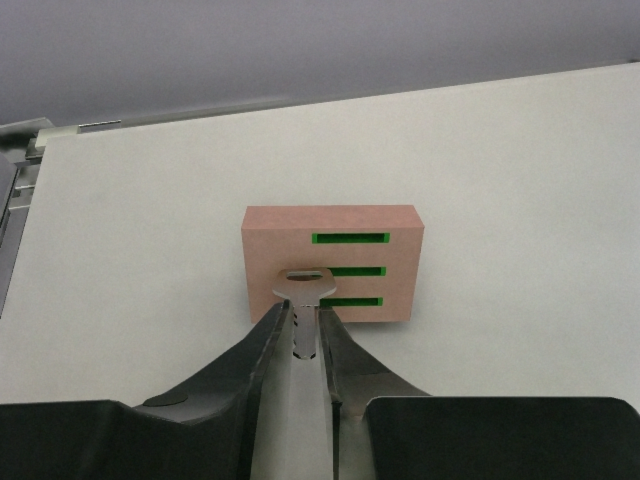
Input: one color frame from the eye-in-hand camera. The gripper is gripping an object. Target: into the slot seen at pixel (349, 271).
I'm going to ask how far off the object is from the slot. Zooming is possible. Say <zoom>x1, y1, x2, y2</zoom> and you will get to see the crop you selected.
<zoom>170, 180, 460, 470</zoom>
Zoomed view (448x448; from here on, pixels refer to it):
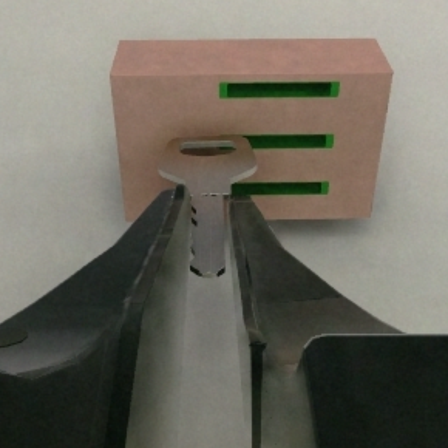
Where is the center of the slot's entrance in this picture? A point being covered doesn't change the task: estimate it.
[276, 141]
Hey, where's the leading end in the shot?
[208, 138]
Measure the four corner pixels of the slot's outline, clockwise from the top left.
[227, 136], [326, 134], [325, 147], [227, 148]
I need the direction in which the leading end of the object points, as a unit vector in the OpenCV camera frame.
[-0.03, -0.48, 0.88]
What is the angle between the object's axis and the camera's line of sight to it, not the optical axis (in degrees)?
33°
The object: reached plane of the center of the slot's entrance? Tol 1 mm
no
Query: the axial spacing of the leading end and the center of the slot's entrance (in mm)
2.9 mm
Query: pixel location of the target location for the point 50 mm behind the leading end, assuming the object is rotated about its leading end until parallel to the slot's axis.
[207, 278]
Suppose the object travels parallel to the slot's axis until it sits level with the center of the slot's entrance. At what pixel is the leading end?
[208, 132]
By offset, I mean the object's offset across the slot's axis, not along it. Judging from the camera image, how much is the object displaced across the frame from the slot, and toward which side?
18.9 mm toward the left
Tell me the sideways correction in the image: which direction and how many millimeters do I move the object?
Right, 18.9 mm
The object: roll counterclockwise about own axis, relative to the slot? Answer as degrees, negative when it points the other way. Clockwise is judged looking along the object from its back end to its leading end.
1
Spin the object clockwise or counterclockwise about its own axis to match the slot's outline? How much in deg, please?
clockwise, 1°
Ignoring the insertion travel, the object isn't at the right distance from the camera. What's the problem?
It's too close to the camera.
